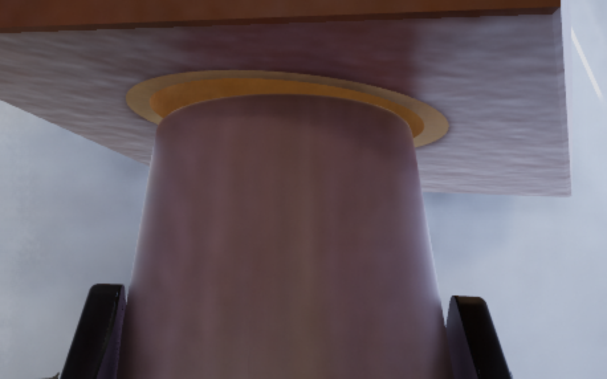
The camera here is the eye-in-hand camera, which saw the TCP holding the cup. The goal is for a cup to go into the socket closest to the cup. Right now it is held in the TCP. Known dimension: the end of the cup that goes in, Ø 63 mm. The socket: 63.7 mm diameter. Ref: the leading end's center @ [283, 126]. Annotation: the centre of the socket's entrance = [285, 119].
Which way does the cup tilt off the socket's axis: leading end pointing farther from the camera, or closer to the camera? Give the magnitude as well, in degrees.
Farther, 1°
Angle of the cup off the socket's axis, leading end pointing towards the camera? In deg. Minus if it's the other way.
-1
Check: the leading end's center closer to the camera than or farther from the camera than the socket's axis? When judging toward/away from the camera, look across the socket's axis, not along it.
Closer
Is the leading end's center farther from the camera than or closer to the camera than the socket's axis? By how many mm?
Closer, 5.7 mm
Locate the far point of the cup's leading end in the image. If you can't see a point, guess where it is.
[281, 154]
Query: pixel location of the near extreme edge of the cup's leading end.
[286, 89]
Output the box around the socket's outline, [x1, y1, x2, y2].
[149, 78, 424, 149]
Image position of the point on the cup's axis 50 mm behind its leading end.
[282, 357]
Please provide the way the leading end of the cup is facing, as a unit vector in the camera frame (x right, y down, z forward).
[0.01, -0.96, 0.27]
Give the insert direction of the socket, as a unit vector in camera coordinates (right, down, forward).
[0.10, -0.97, 0.24]
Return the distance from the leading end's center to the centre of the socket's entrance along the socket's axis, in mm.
3.2 mm
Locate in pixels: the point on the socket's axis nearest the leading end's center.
[284, 132]
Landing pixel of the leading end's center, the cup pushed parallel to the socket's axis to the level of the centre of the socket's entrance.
[284, 112]
